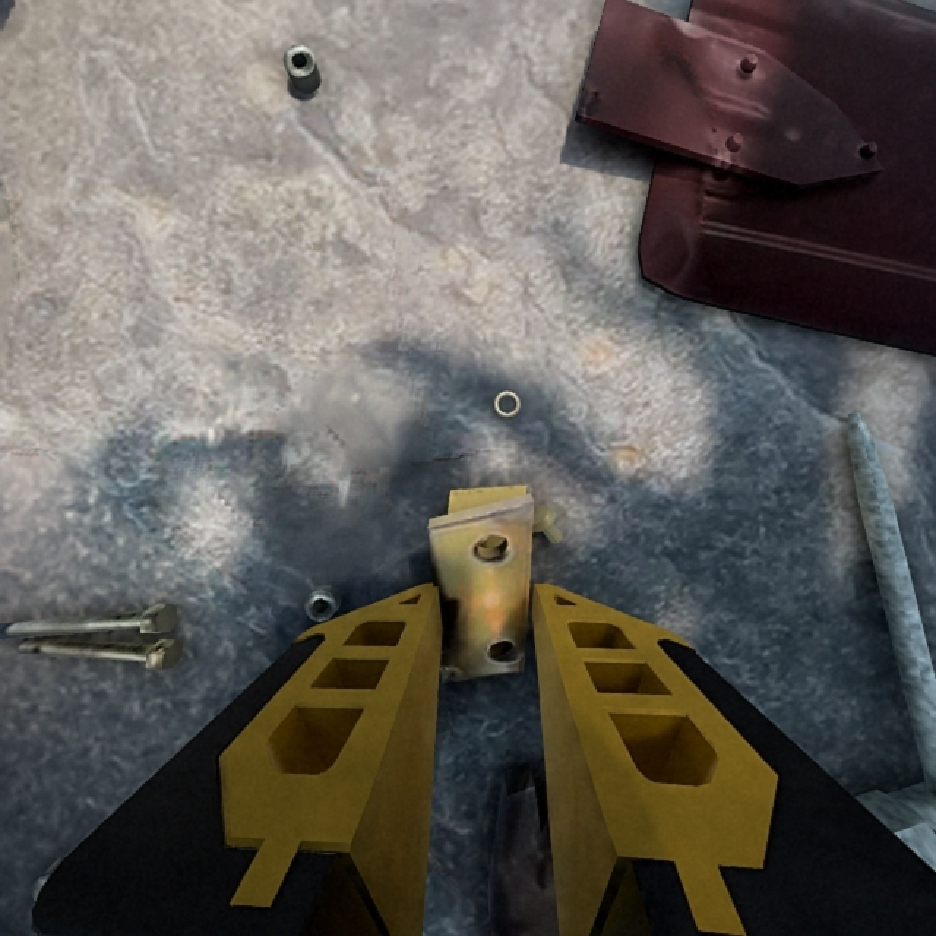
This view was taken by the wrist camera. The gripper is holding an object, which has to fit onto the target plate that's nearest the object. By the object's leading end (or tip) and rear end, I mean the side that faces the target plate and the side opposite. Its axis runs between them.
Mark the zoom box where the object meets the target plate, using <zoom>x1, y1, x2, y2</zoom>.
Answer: <zoom>340, 370, 730, 760</zoom>
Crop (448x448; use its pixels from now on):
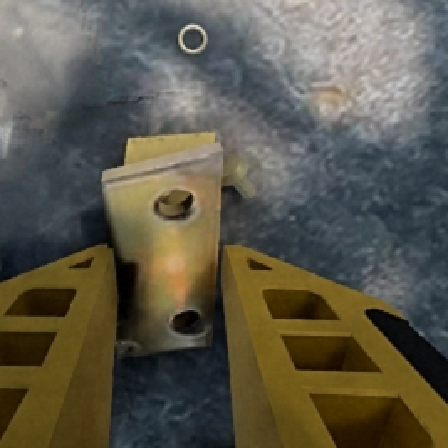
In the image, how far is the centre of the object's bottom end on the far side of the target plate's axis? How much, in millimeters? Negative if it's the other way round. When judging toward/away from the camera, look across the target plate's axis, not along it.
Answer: -0.4
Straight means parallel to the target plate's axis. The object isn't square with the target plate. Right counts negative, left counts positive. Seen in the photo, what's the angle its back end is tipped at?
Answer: 5.5°
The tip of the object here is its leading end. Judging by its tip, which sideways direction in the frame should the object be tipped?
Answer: Left
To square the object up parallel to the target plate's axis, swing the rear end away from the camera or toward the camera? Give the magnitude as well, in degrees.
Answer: toward, 24.1 deg
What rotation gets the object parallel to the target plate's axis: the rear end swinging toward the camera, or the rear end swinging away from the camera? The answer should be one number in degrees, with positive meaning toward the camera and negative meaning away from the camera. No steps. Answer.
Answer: 24.1
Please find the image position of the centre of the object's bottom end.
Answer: (161, 260)
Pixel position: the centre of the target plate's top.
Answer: (157, 240)
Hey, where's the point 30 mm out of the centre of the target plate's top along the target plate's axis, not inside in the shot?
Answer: (167, 290)
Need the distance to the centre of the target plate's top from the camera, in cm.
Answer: 11.4 cm
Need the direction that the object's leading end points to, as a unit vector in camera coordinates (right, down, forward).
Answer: [-0.02, -0.42, 0.91]
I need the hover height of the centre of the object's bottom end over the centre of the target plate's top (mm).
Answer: 15.3 mm
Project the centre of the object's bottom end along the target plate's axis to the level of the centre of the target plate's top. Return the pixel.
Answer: (157, 238)
